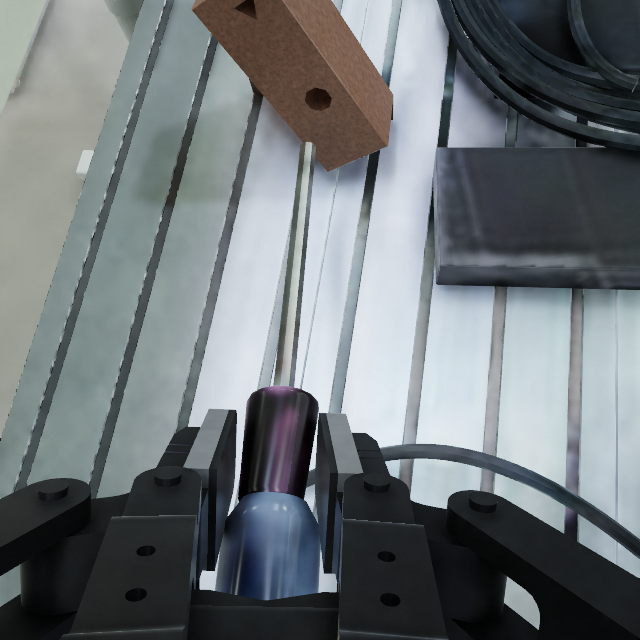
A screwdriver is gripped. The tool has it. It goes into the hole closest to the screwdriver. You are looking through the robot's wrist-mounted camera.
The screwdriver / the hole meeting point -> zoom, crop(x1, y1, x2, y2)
crop(220, 60, 390, 230)
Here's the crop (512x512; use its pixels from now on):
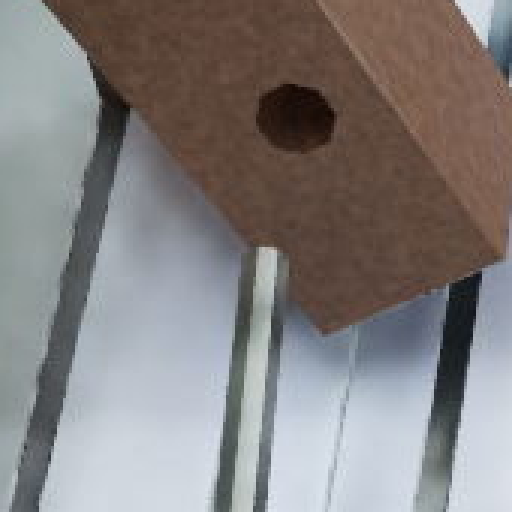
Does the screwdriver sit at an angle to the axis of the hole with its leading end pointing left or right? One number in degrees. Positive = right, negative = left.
-4
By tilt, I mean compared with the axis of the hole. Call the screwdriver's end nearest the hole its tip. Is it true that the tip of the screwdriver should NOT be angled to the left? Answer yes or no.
yes
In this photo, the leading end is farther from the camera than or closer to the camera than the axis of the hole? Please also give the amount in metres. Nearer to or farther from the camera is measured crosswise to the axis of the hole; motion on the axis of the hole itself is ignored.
Closer, 0.0004 m
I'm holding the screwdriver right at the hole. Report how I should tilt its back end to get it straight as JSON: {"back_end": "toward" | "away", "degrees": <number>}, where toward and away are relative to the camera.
{"back_end": "away", "degrees": 2}
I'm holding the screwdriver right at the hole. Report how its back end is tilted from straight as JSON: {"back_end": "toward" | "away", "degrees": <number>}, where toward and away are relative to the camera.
{"back_end": "toward", "degrees": 2}
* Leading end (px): (264, 265)
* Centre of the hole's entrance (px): (295, 119)
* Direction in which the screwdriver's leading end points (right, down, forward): [0.05, -0.82, 0.57]
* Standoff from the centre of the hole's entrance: 0.0281 m
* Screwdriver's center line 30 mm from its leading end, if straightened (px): (226, 449)
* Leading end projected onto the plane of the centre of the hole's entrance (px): (296, 116)
